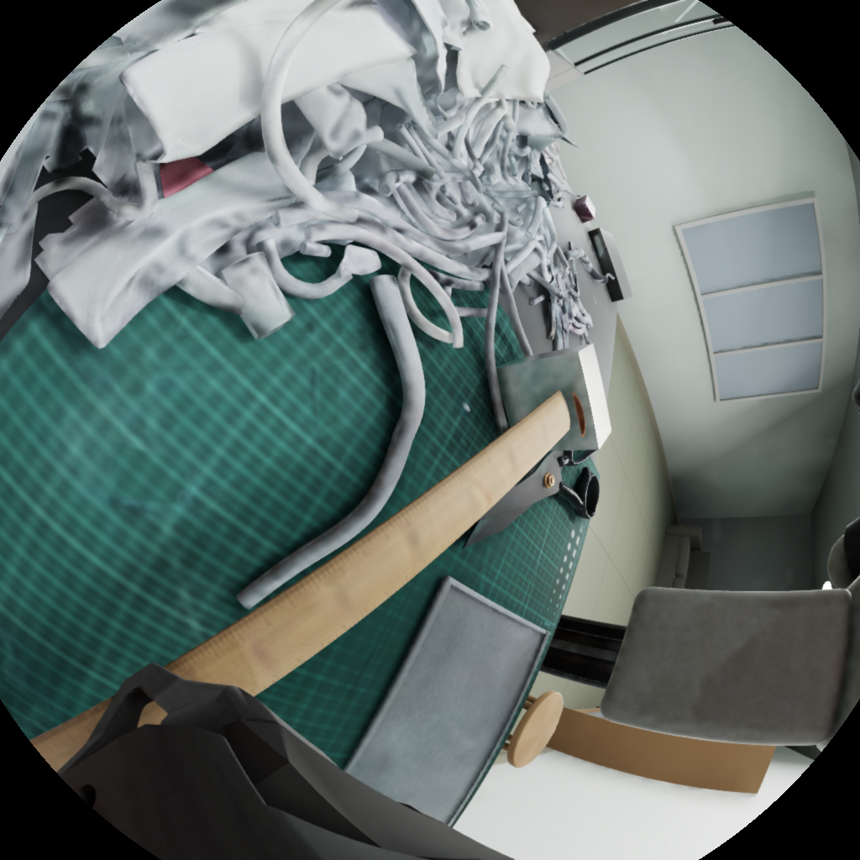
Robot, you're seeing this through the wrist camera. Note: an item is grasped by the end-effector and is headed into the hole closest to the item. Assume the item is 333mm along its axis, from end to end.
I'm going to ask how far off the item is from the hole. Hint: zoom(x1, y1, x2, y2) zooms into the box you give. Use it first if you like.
zoom(450, 310, 610, 470)
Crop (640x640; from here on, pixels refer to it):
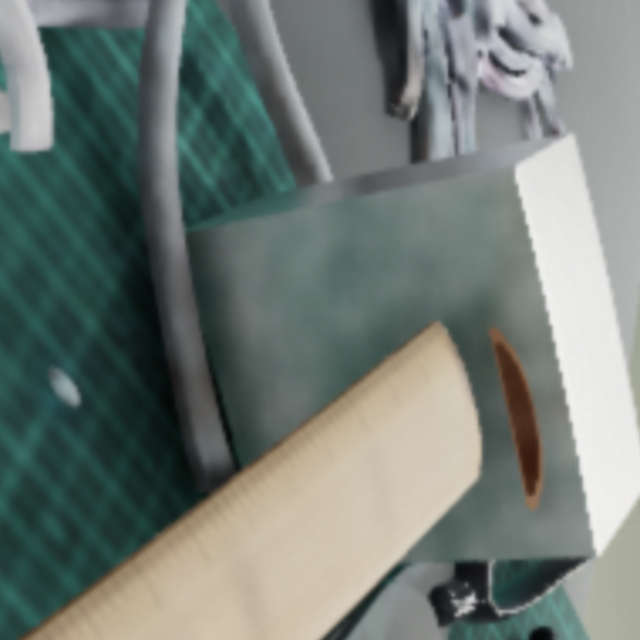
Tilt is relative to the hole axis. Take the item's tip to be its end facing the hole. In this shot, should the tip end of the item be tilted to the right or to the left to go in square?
It should be tilted to the left.
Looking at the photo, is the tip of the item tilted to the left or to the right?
To the right.
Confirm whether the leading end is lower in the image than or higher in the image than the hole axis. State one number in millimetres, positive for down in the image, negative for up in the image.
-8.6
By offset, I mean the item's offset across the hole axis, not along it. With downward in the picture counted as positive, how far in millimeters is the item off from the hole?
-8.6 mm
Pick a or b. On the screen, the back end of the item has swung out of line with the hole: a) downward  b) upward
a
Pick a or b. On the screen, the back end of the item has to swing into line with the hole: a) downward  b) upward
b
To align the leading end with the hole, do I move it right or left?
Right
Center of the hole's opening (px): [523, 419]
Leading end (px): [463, 399]
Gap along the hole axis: 18.5 mm
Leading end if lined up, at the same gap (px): [485, 459]
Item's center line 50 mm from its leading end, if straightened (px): [322, 526]
